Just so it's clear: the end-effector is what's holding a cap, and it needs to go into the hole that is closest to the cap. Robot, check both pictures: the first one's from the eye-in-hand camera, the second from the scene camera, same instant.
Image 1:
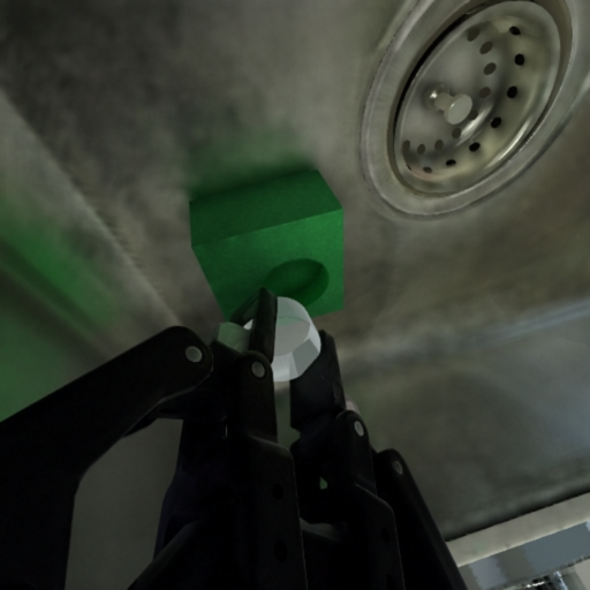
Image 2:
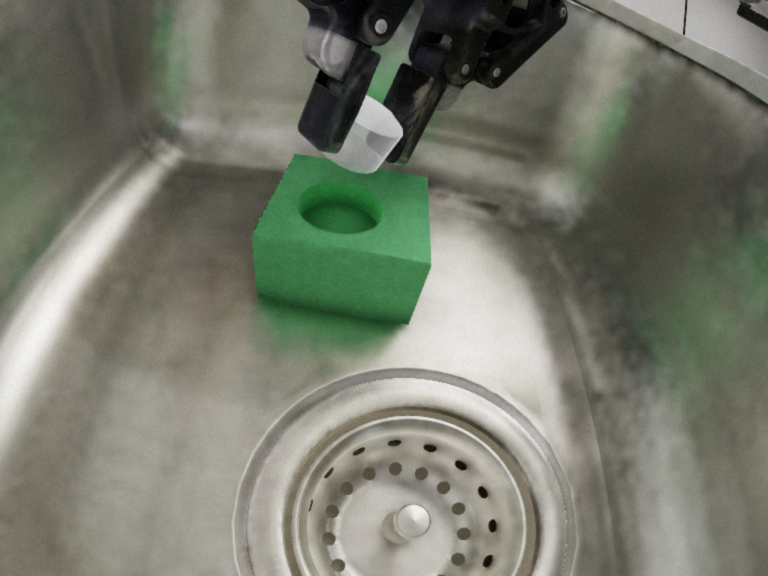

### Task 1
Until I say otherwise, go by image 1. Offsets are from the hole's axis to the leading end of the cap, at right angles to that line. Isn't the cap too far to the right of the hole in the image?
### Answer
No

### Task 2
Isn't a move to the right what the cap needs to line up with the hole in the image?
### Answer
Yes

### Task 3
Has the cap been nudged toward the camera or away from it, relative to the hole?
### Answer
Away from it

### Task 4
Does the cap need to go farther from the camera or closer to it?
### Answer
Closer to the camera, by 1 mm.

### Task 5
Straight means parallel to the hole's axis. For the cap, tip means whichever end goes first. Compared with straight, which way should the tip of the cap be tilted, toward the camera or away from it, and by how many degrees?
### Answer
Toward the camera, 22°

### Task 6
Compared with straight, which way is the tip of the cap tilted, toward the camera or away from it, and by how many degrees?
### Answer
Away from the camera, 22°
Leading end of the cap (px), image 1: (276, 328)
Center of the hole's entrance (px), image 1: (295, 286)
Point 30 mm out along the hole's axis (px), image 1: (313, 338)
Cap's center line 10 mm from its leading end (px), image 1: (280, 340)
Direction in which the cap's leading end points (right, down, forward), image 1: [-0.21, -0.41, 0.89]
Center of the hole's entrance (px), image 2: (340, 205)
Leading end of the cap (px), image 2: (346, 147)
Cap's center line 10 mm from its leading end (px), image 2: (359, 127)
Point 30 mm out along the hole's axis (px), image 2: (351, 135)
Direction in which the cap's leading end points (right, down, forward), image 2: [-0.54, 0.53, 0.65]
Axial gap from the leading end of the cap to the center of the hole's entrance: 19 mm
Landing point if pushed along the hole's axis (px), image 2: (340, 186)
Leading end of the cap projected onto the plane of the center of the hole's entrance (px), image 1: (268, 297)
